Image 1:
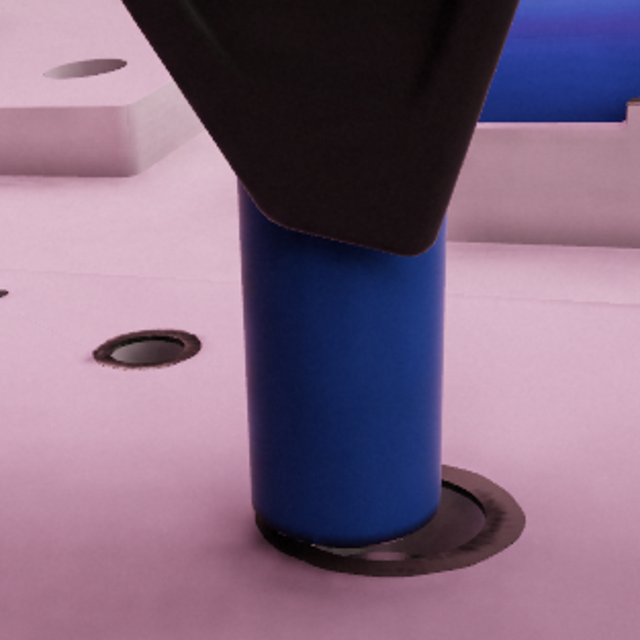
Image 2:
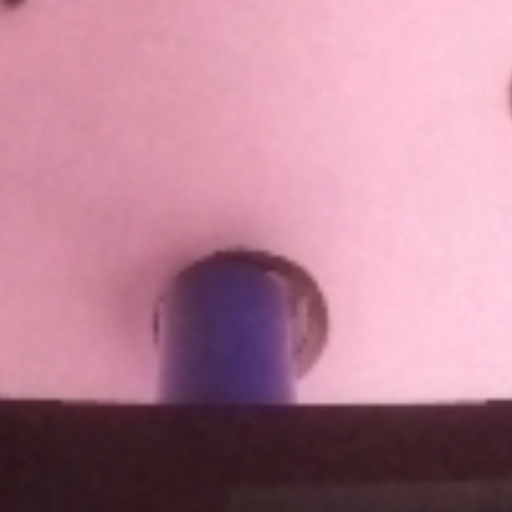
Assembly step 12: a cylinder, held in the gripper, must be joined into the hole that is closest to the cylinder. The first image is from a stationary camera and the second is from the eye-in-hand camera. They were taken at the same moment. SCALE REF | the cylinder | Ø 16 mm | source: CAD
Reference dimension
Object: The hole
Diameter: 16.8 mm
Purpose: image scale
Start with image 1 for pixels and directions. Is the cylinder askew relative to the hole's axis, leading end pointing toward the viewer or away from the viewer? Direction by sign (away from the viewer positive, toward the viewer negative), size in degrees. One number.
4
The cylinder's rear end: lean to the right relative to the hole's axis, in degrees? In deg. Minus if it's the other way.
1
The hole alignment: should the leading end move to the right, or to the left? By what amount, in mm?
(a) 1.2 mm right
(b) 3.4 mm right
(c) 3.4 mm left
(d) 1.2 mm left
b
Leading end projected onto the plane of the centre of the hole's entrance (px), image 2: (222, 305)
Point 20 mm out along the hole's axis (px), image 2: (257, 404)
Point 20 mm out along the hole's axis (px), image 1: (380, 307)
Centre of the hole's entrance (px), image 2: (242, 326)
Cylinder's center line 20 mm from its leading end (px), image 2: (225, 396)
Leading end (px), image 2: (224, 313)
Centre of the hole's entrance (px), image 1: (384, 513)
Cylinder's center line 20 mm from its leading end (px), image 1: (341, 298)
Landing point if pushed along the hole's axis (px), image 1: (344, 524)
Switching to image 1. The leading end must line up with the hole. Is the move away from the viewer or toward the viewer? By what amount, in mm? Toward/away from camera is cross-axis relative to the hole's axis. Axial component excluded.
Away, 2.1 mm
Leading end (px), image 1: (344, 502)
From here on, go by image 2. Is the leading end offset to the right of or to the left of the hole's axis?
Left
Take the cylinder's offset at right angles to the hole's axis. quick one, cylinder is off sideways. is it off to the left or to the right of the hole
to the left
